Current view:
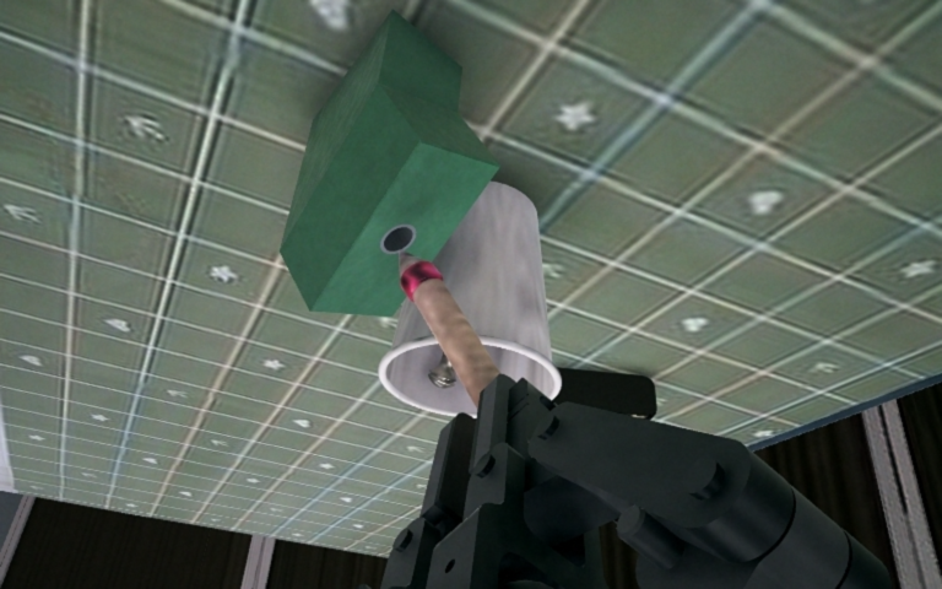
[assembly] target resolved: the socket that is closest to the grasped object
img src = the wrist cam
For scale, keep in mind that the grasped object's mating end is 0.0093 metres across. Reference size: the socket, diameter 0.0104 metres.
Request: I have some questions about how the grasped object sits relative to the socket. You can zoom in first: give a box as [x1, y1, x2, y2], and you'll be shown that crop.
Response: [320, 140, 480, 300]
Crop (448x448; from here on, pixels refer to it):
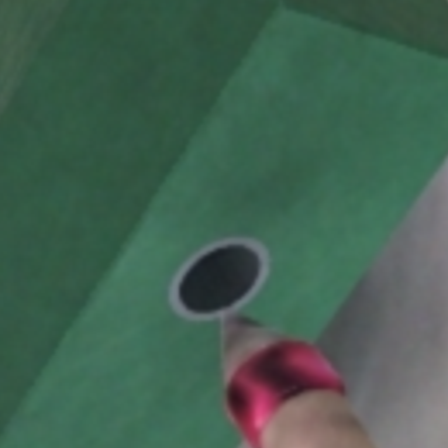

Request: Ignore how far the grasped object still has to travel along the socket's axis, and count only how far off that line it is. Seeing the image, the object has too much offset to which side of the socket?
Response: The left

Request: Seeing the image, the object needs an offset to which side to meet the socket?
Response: The right

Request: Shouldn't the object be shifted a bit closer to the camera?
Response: No

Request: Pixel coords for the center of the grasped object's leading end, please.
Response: (224, 310)

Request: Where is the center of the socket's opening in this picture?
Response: (220, 279)

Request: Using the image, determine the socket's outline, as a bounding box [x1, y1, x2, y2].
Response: [179, 245, 260, 313]

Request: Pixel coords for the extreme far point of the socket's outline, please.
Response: (235, 302)

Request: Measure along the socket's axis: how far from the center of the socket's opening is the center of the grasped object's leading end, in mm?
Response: 7 mm

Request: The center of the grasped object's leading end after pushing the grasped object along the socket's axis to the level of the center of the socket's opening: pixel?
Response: (198, 269)

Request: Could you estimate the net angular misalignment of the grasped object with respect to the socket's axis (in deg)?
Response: 0
